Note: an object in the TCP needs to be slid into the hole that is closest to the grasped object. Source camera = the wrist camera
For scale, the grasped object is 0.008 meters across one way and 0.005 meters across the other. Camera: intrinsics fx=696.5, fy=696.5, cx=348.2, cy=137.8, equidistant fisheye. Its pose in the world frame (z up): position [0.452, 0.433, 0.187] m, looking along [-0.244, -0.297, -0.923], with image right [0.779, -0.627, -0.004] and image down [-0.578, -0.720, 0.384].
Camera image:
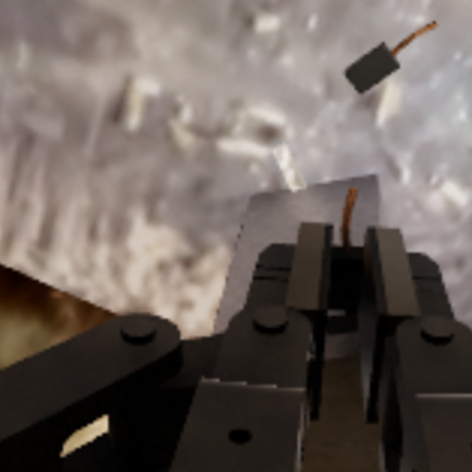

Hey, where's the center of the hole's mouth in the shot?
(345, 323)
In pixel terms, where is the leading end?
(342, 304)
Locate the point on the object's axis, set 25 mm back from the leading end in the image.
(352, 205)
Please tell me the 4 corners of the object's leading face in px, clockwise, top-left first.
(324, 296), (360, 298), (361, 313), (323, 310)
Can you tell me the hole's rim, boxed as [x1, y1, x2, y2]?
[321, 310, 368, 336]
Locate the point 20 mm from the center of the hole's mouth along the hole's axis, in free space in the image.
(325, 245)
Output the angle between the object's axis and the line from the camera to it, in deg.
51 degrees
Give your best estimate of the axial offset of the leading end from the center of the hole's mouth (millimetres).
2.9 mm
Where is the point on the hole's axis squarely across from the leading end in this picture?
(342, 313)
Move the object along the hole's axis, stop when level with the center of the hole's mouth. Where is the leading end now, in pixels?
(345, 314)
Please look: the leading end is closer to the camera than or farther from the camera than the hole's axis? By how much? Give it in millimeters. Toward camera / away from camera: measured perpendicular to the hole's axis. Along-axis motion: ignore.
farther, 3.0 mm
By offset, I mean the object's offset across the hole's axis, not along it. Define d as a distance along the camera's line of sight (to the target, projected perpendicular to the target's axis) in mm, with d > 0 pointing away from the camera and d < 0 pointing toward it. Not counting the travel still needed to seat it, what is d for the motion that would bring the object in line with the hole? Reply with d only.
-3.0
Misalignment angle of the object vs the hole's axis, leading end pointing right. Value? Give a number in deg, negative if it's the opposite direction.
-15
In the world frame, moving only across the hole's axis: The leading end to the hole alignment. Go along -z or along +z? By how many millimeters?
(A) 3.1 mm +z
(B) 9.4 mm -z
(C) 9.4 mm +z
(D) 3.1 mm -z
A
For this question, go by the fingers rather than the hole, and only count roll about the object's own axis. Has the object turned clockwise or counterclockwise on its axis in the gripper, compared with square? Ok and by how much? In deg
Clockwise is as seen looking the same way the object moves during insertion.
Unclear from this view: somewhere between 9 degrees clockwise and 23 degrees counterclockwise. I'd look again from closer, or from another side.
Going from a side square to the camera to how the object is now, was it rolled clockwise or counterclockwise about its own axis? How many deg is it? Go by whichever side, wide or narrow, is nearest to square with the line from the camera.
Can't tell exactly from this view: somewhere between 5 degrees clockwise and 27 degrees counterclockwise. A closer look or another angle would help.
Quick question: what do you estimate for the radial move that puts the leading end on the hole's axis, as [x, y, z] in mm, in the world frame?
[0.0, 0.0, 3.1]
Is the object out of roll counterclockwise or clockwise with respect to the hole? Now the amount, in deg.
Hard to tell from this view: somewhere between 11 degrees clockwise and 21 degrees counterclockwise. A closer look or another angle would help.
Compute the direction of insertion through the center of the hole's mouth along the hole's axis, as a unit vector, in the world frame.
[-0.47, -0.88, 0.00]
